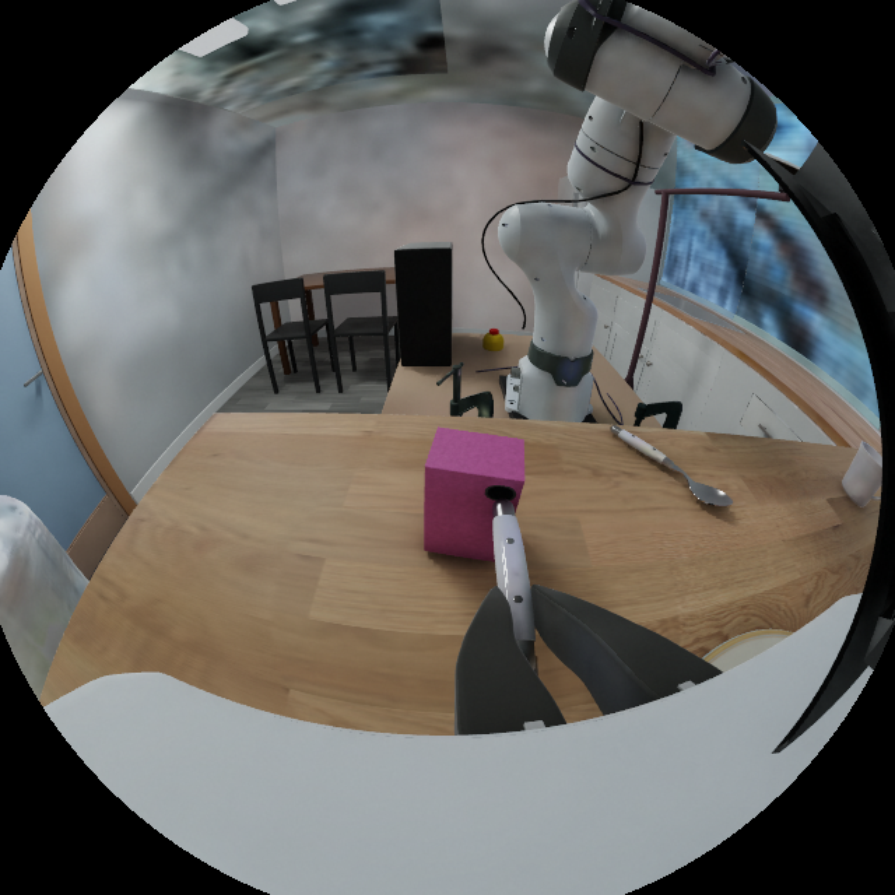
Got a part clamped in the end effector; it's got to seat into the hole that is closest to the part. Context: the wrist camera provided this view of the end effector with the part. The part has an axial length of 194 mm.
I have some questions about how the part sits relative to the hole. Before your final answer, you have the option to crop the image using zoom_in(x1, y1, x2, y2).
zoom_in(440, 440, 580, 580)
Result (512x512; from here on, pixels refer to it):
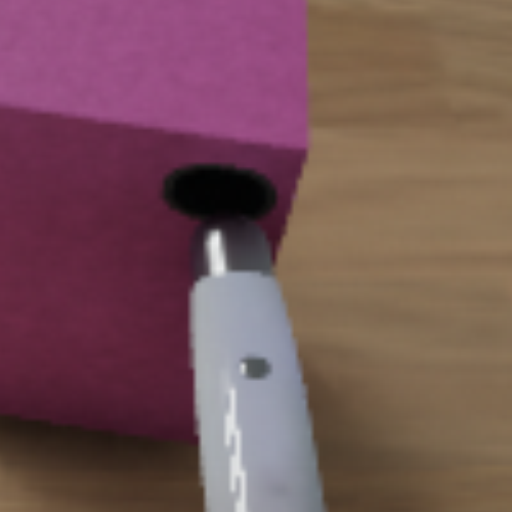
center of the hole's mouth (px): [219, 194]
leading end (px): [224, 218]
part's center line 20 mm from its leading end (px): [238, 316]
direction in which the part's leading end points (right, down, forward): [0.01, -0.59, 0.81]
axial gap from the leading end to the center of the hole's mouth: 1 mm
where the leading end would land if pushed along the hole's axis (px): [224, 215]
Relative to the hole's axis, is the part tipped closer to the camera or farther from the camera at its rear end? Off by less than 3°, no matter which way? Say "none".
none
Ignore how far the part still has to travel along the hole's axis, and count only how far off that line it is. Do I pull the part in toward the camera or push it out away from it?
Pull it in toward the camera, 5 mm.
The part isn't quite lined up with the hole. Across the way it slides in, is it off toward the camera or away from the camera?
away
